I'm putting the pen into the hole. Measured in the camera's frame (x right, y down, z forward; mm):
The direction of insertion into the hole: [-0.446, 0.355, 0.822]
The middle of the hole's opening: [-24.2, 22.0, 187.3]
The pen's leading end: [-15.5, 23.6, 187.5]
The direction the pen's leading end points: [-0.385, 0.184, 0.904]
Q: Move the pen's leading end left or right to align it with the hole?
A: Left
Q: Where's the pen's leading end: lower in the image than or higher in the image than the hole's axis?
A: Lower
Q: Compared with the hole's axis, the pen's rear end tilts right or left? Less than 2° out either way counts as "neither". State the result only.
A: Left
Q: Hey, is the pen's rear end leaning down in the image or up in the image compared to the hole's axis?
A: Down
